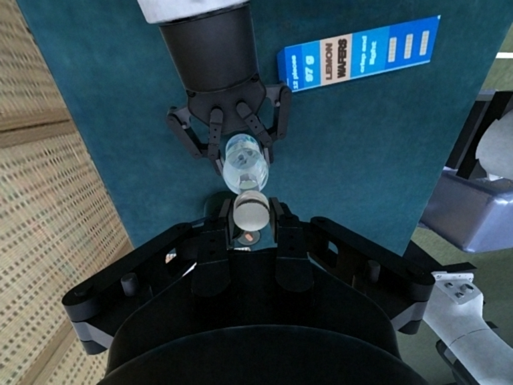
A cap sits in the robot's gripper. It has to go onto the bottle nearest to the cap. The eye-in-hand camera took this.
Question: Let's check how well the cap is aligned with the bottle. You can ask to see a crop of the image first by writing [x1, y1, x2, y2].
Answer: [210, 140, 310, 240]
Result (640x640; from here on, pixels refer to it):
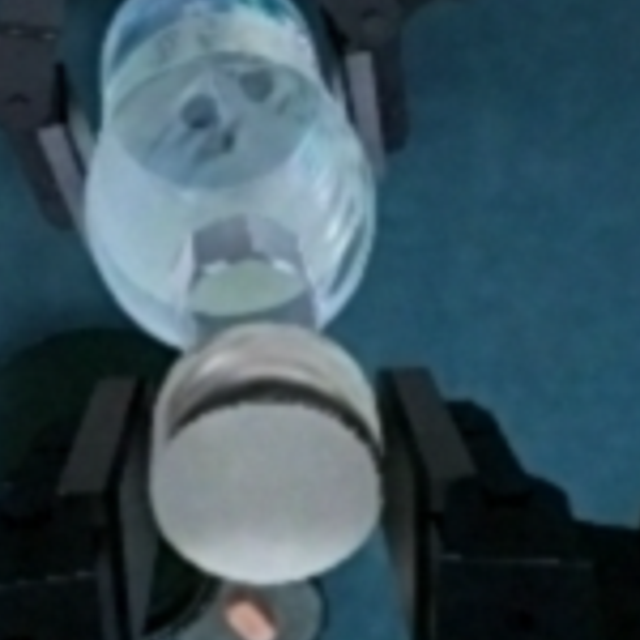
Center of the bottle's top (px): (248, 321)
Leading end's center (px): (265, 414)
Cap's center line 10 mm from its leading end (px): (267, 455)
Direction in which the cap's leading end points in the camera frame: [-0.05, -0.49, 0.87]
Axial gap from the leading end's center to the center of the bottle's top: 32 mm
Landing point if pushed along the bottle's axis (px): (249, 312)
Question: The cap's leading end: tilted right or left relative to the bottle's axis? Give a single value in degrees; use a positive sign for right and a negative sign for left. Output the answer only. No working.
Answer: 3.5
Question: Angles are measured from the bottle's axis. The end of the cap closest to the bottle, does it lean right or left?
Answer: It leans right.
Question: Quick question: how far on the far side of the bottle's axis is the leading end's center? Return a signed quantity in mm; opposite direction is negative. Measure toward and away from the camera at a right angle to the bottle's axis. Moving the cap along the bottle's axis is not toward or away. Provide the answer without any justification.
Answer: -2
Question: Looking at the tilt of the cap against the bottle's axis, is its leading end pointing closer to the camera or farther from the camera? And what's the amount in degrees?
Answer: 0.9 degrees closer
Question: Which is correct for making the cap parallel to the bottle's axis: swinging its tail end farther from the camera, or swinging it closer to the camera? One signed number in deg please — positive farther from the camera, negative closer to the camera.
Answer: -0.9
